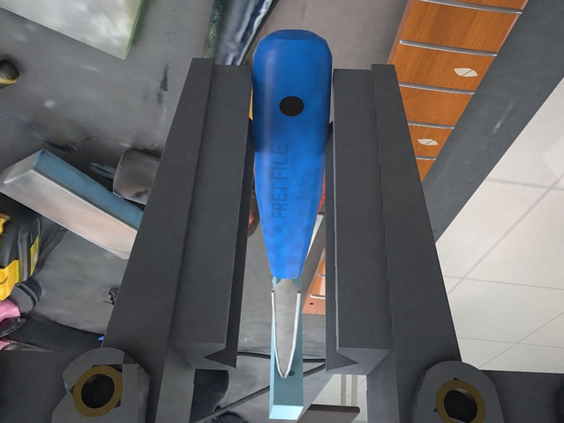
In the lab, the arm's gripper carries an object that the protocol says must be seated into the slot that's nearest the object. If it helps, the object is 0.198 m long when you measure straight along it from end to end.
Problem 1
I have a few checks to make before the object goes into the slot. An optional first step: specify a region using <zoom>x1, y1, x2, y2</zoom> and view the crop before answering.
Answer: <zoom>230, 320, 330, 420</zoom>
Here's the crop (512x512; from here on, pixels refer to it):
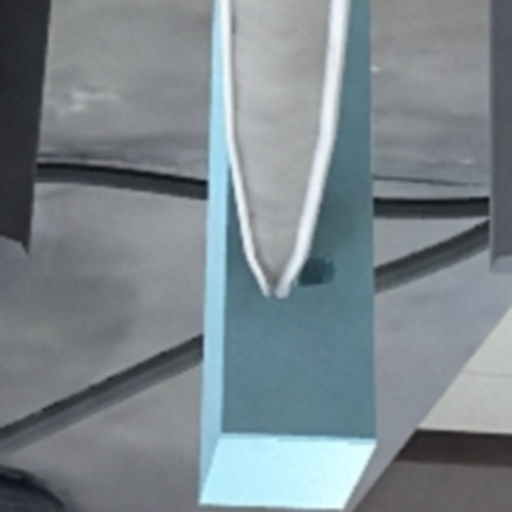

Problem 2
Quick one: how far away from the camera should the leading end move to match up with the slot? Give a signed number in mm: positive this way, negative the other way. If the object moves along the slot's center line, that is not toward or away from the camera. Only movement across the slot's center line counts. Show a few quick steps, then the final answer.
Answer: Leading end at (276, 290), slot at (295, 271)
Gap along the axis ≈ 0.8 mm
Pushed straight in, it lands at (275, 293)
Its miss has a component of 27.6 px nearer to the camera
Scale that way ≈ 9.53 px/mm
Offset = 27.6 / 9.53 = 2.9 mm
Final answer: 2.9

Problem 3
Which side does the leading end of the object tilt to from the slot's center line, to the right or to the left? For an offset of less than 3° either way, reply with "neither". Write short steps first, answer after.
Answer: Leading end at (276, 290)
50 mm back along its center line: (280, 107)
If it were straight, that would be at (333, 112)
The difference has a component of 51.1 px to the left
At about 11.56 px/mm, that's 51.1 / 11.56 = 4.4 mm
Its rear end leans asin(4.4 / 50) = 5° that way, so its leading end points to the right
Final answer: right
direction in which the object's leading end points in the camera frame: [0.00, 0.61, 0.79]
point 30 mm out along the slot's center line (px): (329, 171)
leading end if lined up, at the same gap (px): (296, 269)
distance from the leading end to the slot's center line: 3.2 mm
